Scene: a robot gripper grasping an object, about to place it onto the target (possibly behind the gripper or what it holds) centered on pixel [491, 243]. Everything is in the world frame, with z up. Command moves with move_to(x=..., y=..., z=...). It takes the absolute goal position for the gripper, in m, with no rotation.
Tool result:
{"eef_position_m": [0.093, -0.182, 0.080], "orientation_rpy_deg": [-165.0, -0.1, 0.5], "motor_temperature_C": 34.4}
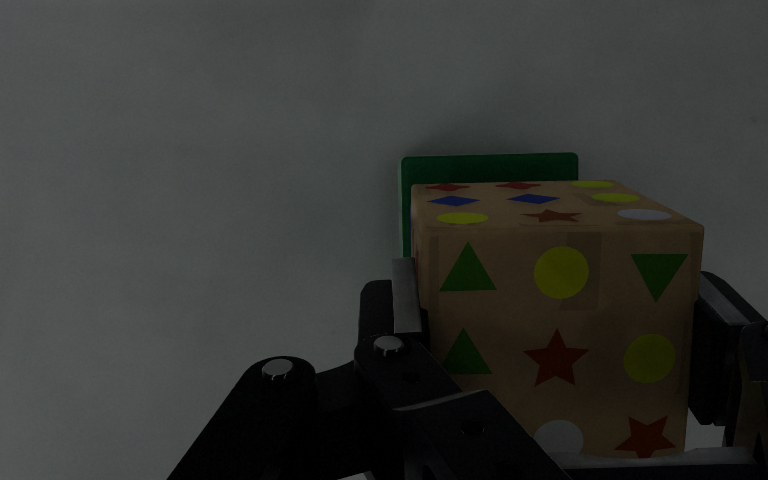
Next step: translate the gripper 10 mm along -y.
move_to(x=0.093, y=-0.192, z=0.080)
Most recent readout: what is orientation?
[-165.0, -0.1, 0.5]
